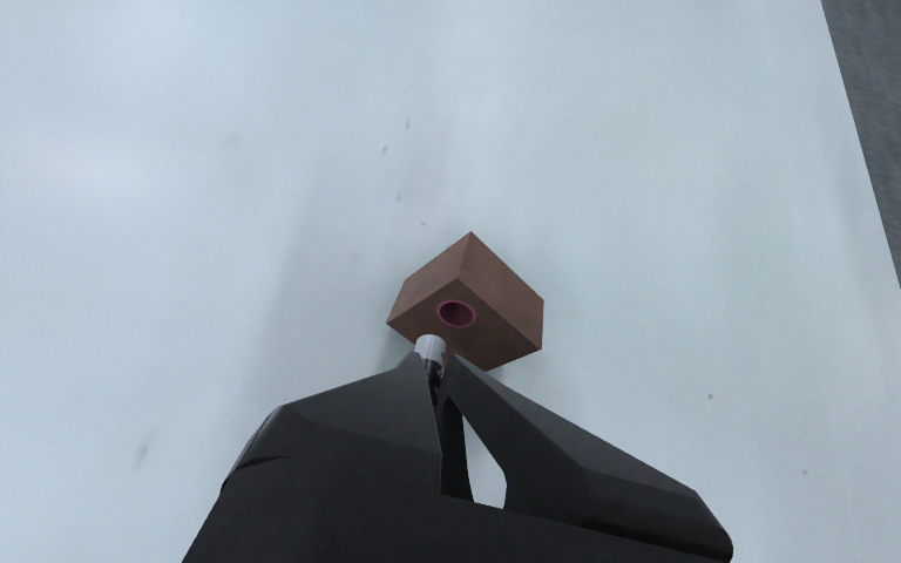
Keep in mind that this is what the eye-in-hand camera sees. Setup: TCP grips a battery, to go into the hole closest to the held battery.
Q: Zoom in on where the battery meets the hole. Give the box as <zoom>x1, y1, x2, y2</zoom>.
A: <zoom>370, 270, 500, 400</zoom>
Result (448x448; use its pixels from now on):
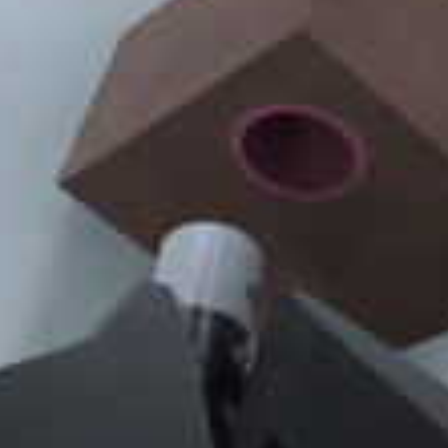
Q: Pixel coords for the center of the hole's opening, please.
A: (298, 153)
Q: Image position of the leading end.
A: (214, 246)
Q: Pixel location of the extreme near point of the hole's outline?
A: (310, 114)
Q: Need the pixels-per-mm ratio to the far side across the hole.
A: 6.3
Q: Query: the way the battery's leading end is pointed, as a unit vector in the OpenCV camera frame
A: [0.11, -0.69, 0.72]
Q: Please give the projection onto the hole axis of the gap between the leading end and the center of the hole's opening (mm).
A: 13.1 mm
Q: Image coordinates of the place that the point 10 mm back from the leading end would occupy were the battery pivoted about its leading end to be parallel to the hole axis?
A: (188, 328)
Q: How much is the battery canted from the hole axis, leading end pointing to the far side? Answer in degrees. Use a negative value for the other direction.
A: 0
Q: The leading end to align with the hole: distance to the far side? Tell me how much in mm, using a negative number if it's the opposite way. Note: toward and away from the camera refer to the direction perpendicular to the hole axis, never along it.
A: -2.4
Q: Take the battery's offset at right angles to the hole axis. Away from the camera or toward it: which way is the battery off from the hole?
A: away
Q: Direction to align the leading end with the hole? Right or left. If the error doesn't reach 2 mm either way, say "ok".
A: right
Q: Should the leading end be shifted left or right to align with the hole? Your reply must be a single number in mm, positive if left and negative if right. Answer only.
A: -5.6
